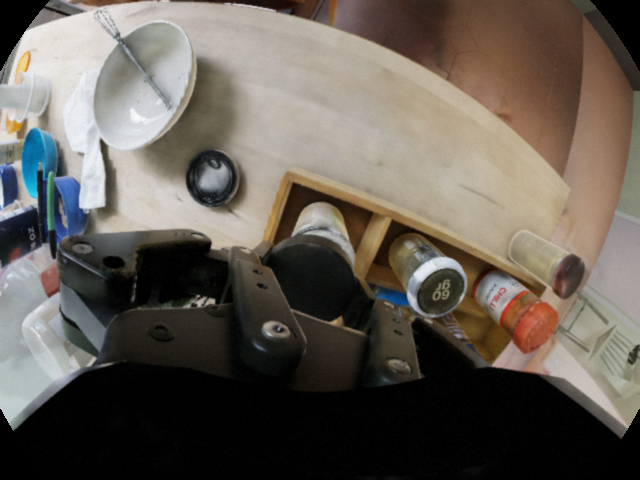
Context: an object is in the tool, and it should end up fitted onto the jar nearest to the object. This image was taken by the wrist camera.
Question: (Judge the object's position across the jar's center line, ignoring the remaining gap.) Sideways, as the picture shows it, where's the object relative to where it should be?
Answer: Too far left

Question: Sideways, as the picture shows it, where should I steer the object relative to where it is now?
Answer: Further right

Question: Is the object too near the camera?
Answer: Yes

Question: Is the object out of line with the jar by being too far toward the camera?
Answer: Yes

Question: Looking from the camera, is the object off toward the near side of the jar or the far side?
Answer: Near side
